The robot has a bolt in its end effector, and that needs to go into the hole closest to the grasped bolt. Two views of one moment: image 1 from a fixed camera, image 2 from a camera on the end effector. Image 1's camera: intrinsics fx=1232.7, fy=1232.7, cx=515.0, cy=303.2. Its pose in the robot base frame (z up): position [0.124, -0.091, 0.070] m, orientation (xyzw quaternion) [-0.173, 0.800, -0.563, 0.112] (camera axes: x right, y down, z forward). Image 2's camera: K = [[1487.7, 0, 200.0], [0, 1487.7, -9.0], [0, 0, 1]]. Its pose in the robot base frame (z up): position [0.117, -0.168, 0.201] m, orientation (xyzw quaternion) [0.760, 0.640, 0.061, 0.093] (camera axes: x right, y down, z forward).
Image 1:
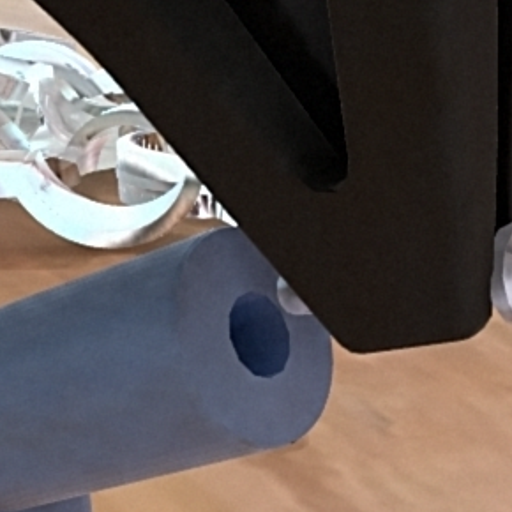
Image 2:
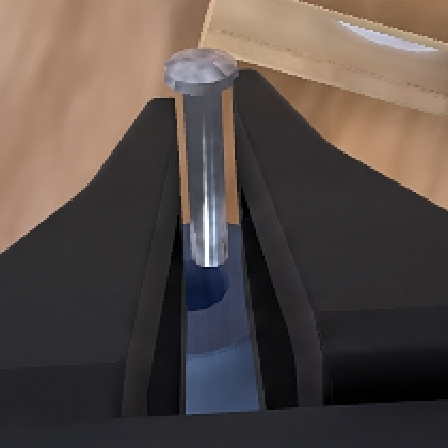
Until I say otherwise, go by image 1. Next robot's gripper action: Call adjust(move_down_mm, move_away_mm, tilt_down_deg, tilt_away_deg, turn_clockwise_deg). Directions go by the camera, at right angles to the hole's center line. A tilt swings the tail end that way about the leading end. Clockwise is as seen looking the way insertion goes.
adjust(3.1, 3.5, -10, 6, 0)
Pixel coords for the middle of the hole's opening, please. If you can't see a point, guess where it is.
(260, 334)
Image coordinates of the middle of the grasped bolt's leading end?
(294, 290)
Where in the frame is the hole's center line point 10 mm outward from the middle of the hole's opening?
(338, 311)
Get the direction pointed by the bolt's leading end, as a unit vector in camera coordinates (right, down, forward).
[-0.83, 0.04, 0.55]
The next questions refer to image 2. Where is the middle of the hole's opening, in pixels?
(195, 284)
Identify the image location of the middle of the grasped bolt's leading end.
(209, 255)
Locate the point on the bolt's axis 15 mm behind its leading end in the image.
(204, 151)
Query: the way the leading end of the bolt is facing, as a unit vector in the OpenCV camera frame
[0.04, 0.89, 0.45]
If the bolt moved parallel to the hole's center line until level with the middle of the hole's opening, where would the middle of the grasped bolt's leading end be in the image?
(221, 302)
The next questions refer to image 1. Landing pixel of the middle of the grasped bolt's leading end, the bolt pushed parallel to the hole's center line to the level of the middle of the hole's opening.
(227, 311)
